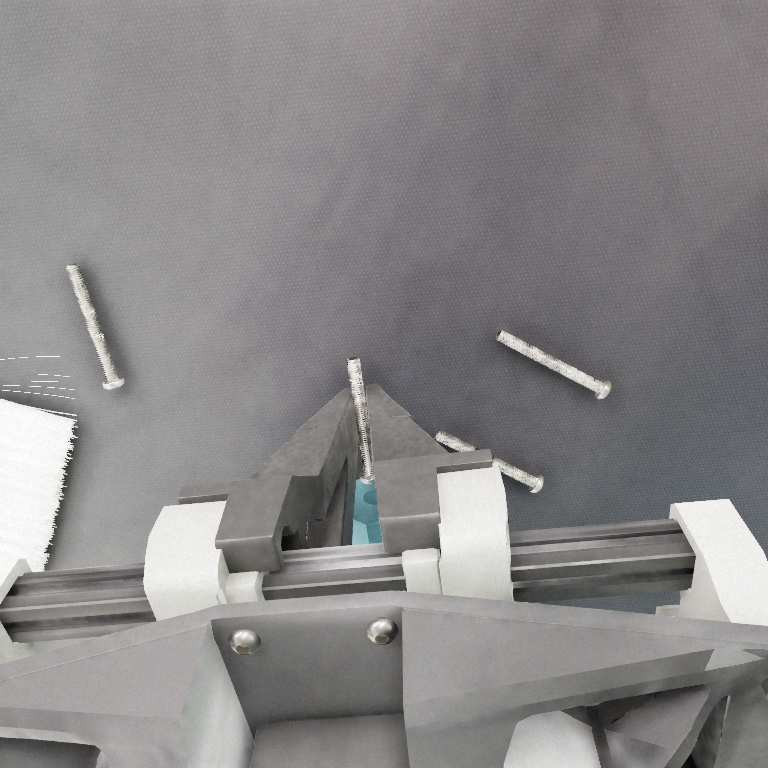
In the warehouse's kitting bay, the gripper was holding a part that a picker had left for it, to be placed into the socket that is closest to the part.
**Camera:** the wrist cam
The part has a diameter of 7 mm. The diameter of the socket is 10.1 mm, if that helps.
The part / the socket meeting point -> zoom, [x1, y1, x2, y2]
[280, 380, 420, 520]
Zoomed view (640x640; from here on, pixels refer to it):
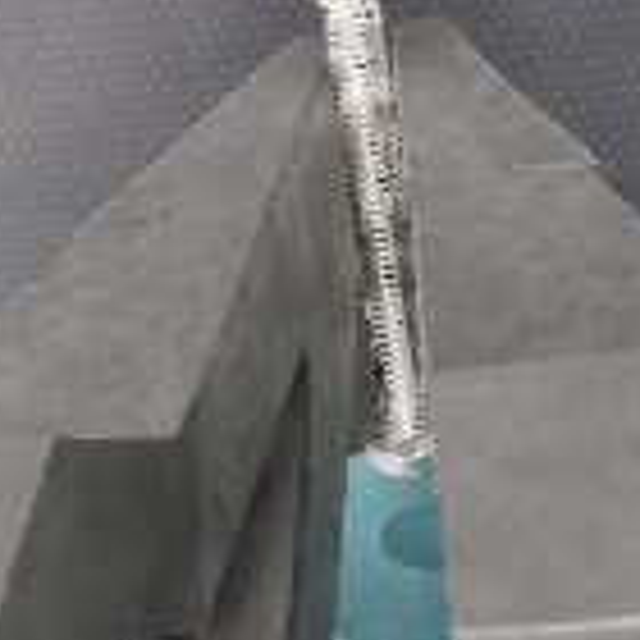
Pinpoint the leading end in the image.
x=417, y=461
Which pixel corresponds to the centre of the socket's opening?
x=450, y=531
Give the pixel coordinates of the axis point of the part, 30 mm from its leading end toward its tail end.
x=359, y=77
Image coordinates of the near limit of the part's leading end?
x=421, y=488
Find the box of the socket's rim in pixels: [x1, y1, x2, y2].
[379, 493, 522, 570]
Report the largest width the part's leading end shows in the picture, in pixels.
99 px
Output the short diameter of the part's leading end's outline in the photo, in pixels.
54 px
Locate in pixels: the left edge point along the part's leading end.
x=368, y=469
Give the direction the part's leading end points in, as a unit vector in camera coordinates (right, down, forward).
[0.12, 0.90, 0.41]
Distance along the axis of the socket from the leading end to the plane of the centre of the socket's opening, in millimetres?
5.0 mm
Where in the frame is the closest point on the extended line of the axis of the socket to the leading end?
x=441, y=468
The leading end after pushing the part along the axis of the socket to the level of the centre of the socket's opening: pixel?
x=427, y=523
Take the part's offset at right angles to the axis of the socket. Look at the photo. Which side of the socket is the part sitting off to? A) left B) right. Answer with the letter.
A
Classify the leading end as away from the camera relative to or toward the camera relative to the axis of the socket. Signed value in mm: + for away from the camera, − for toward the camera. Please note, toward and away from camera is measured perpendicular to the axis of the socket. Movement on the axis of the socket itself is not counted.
+1.5
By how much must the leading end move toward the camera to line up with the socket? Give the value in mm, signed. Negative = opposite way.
+1.5
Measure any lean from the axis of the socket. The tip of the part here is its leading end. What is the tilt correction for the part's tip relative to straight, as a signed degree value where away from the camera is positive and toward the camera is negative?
-3°
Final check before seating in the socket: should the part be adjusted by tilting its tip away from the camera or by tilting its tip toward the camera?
It should be adjusted by tilting its tip 3° toward the camera.
